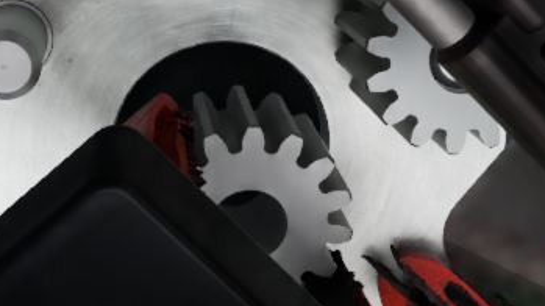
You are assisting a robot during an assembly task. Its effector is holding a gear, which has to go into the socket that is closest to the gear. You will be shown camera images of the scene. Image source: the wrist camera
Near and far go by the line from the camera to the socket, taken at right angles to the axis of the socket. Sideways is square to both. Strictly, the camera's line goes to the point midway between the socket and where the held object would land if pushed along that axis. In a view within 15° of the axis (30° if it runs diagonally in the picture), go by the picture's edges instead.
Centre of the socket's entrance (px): (220, 148)
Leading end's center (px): (232, 175)
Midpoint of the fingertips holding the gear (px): (224, 206)
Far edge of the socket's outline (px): (259, 240)
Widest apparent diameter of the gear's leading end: 189 px
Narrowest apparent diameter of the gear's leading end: 173 px
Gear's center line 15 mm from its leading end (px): (241, 203)
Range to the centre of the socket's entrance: 22.5 cm
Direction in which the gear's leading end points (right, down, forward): [-0.06, -0.30, 0.95]
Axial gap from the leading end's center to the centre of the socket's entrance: 10.5 mm
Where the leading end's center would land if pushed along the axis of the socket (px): (226, 159)
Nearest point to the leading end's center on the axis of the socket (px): (227, 164)
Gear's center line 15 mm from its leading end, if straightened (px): (243, 201)
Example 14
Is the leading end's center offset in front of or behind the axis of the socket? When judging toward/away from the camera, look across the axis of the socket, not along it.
Behind
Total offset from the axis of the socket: 2.9 mm
